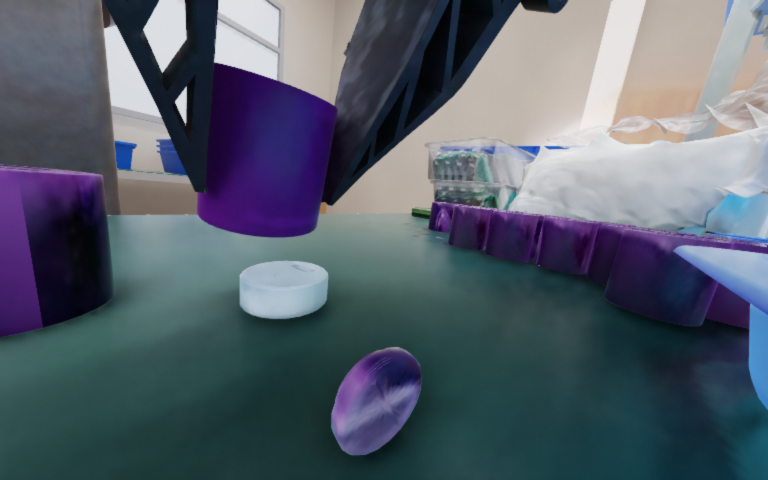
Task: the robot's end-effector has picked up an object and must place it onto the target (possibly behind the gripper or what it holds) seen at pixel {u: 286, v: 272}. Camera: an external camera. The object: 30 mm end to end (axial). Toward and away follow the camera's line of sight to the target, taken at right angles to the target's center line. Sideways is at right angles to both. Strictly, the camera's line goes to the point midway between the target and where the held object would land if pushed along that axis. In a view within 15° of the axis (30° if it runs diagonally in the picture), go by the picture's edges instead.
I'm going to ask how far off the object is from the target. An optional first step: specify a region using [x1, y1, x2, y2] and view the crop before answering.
[110, 70, 380, 340]
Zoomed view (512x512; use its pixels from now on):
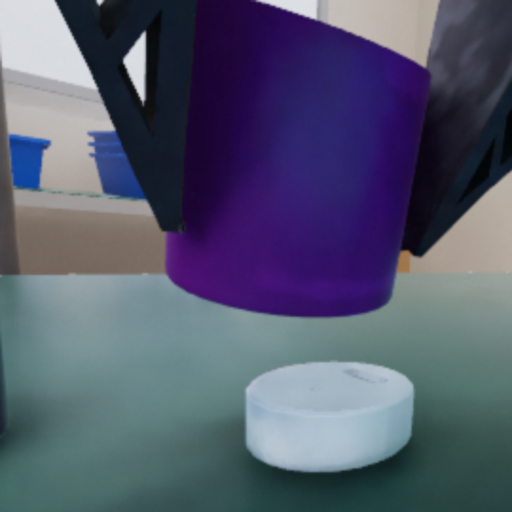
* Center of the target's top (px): x=335, y=383
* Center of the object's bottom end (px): x=290, y=279
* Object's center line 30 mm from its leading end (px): x=316, y=39
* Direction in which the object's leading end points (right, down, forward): [-0.25, 0.92, 0.31]
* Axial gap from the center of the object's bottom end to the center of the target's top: 15 mm
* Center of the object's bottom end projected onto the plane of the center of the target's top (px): x=288, y=383
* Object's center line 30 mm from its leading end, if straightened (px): x=294, y=42
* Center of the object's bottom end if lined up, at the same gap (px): x=338, y=283
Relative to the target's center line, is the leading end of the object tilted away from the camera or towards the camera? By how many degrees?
Away, 9.9°
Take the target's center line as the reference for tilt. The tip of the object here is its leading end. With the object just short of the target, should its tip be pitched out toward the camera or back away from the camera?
Out toward the camera
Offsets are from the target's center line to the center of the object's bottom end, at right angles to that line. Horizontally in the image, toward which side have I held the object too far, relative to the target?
The left.
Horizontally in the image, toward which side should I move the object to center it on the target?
The right.
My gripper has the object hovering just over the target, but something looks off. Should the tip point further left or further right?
Further right.
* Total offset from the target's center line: 6 mm
